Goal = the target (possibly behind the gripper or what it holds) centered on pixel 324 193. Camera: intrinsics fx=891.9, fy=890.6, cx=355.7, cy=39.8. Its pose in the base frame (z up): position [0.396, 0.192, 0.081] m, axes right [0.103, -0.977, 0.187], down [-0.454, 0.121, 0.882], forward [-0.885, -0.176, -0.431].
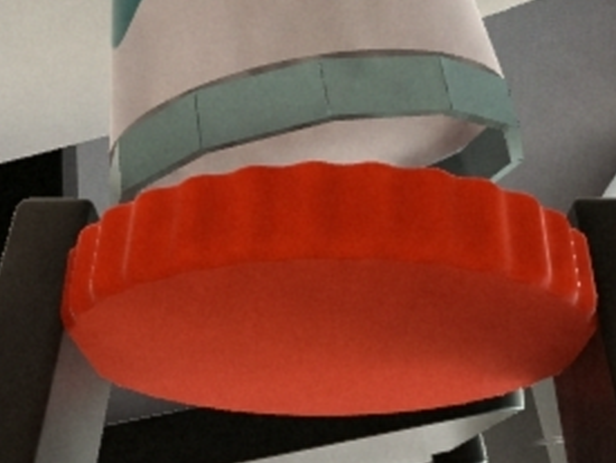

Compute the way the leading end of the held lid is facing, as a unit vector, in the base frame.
[-0.15, -0.19, -0.97]

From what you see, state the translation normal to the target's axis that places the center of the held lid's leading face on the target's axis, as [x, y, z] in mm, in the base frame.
[-3.4, -1.2, 0.0]

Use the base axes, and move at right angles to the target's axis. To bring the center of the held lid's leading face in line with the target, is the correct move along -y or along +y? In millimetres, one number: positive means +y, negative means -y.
-1.2

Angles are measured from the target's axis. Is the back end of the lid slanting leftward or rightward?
It slants leftward.

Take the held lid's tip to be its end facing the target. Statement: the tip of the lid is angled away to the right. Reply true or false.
true

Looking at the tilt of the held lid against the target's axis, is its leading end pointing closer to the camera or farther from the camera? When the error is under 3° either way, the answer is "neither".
farther

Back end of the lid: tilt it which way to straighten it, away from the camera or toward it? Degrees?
Away from the camera, 9.8°

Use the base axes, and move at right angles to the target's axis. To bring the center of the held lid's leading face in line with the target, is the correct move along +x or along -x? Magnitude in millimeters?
-x, 3.4 mm

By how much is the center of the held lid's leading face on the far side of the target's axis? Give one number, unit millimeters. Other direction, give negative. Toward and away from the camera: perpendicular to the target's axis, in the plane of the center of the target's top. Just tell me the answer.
-3.5

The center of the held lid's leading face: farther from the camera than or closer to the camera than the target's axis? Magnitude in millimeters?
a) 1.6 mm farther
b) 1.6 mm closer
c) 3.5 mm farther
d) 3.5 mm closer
d
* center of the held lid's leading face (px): (332, 276)
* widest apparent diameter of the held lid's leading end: 520 px
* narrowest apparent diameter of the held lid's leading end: 194 px
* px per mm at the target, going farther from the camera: 2.6
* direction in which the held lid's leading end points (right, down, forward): [-0.02, -0.81, 0.58]
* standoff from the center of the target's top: 9.8 mm
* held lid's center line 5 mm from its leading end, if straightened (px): (340, 326)
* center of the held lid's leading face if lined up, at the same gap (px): (340, 281)
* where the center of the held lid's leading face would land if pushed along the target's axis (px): (315, 185)
